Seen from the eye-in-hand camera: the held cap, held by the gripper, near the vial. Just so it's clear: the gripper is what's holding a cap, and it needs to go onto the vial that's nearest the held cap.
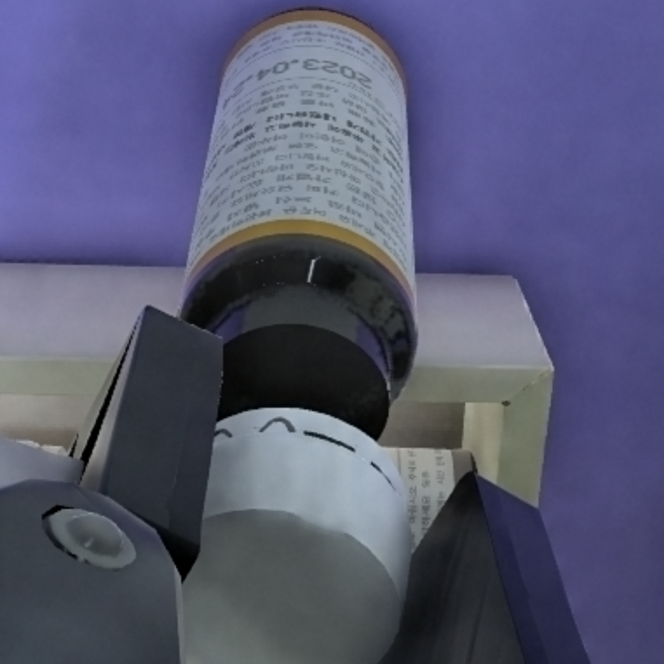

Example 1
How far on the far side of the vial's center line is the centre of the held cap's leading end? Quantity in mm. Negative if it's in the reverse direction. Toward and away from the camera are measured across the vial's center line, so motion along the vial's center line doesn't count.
2

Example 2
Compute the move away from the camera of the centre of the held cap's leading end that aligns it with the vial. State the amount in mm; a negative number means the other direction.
-2

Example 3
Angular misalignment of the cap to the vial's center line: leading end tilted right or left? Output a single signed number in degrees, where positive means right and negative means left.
4

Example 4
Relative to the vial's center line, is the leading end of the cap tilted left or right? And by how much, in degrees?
4 deg right

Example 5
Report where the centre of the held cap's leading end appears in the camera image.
(290, 499)

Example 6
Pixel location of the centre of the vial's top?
(292, 404)

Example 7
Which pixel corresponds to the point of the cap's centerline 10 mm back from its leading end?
(276, 578)

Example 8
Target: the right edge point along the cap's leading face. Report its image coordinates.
(406, 511)

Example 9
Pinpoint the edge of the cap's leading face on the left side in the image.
(174, 487)

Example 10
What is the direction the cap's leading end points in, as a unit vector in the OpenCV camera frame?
[0.06, -0.57, 0.82]

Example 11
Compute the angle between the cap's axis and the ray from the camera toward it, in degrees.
41

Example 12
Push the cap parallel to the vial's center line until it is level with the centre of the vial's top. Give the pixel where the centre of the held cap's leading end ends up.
(295, 424)

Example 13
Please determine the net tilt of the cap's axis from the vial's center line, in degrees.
4
